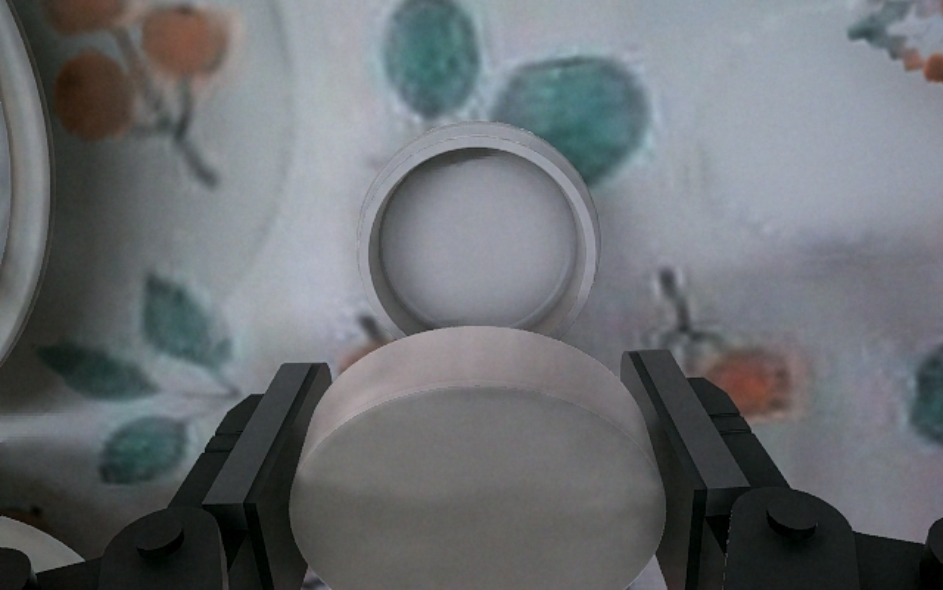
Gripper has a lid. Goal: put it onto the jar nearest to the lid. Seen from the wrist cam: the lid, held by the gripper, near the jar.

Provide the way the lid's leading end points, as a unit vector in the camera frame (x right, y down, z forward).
[0.01, -0.54, 0.84]
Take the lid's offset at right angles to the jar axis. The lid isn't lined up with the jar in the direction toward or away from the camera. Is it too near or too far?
Too far
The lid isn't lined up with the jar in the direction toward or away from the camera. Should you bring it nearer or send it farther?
Nearer
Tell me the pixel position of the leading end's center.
(477, 464)
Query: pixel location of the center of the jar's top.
(476, 258)
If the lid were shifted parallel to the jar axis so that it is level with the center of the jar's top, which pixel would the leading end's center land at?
(479, 394)
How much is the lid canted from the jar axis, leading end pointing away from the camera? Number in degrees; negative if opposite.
-19
